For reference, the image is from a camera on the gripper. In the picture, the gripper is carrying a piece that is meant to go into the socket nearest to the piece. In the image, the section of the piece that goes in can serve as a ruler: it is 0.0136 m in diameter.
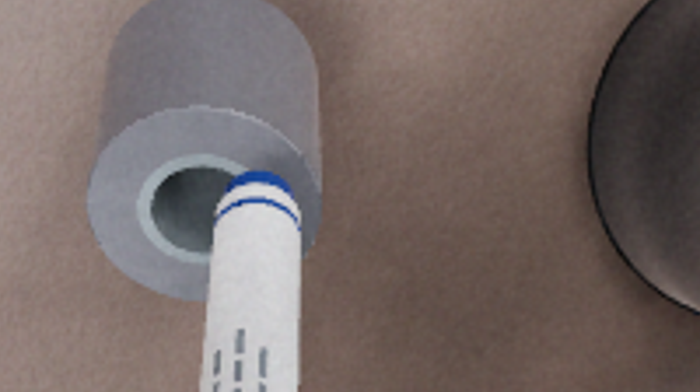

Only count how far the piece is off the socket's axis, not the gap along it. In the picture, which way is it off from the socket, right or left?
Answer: right
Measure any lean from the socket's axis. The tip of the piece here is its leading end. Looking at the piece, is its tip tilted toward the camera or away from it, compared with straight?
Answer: toward
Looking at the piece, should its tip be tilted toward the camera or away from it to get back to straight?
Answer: away
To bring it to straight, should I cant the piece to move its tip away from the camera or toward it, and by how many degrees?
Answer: Tip away from the camera, 3°
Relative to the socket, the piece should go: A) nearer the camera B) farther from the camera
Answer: B
